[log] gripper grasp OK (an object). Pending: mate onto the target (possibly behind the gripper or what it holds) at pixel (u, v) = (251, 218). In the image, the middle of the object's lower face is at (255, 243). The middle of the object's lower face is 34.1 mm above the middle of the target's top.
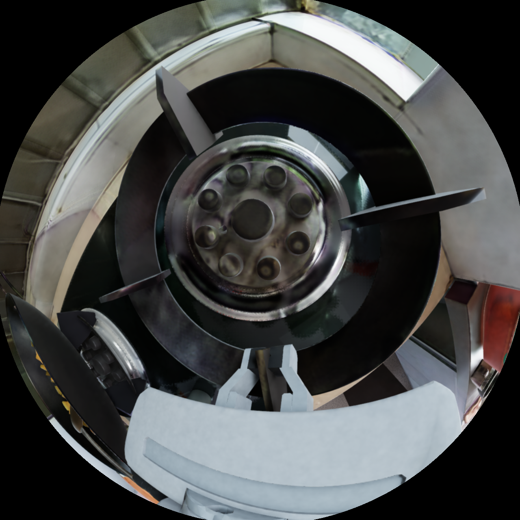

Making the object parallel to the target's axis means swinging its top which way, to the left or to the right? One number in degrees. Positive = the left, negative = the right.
-13
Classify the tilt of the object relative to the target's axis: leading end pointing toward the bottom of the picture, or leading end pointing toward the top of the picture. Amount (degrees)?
up, 9°
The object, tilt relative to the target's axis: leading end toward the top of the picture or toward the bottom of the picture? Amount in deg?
up, 9°
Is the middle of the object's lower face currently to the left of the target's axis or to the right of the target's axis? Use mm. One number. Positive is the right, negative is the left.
7.1
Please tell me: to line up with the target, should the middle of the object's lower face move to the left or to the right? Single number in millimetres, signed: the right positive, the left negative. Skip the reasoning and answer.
-7.1
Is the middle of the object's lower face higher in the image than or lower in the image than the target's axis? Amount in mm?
lower, 25.3 mm
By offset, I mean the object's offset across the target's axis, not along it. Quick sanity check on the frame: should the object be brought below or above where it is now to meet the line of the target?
Above
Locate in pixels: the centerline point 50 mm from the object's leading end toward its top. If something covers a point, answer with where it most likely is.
(227, 256)
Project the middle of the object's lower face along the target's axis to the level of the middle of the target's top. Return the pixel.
(258, 244)
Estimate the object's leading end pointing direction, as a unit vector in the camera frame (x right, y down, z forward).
[0.28, -0.23, 0.93]
